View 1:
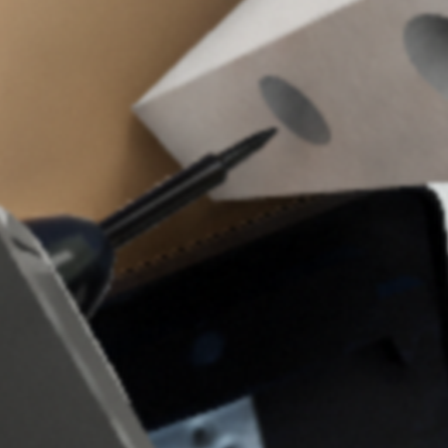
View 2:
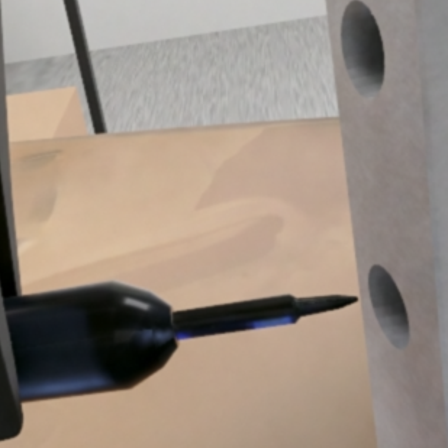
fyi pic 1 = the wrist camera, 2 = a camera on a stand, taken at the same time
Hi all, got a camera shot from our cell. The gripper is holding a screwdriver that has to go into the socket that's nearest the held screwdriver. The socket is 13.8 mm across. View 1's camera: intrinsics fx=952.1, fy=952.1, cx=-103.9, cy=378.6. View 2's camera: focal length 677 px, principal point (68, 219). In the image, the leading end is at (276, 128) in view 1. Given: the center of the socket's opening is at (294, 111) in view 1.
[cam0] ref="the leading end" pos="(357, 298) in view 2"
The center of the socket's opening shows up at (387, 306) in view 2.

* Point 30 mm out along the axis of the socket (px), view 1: (141, 253)
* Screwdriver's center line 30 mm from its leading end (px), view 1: (98, 241)
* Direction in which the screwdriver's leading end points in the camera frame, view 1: [0.84, -0.53, -0.10]
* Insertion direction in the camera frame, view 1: [0.72, -0.68, -0.11]
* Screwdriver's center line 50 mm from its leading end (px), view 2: (57, 343)
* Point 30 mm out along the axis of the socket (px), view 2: (201, 348)
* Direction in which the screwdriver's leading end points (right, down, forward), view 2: [0.95, -0.19, -0.25]
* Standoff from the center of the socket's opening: 4 mm
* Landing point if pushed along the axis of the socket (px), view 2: (385, 292)
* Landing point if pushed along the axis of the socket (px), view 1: (299, 107)
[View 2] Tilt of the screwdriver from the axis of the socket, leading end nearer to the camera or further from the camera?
Nearer
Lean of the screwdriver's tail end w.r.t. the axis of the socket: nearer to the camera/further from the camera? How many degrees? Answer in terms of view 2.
Further, 10°
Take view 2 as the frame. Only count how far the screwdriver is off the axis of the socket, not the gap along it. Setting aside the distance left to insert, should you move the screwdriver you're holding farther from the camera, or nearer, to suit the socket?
Farther
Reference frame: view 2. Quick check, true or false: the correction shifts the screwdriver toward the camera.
False
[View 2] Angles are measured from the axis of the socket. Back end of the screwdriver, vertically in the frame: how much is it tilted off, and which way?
5°, up
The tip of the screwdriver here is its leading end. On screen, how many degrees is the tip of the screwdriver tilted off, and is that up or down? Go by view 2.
5°, down
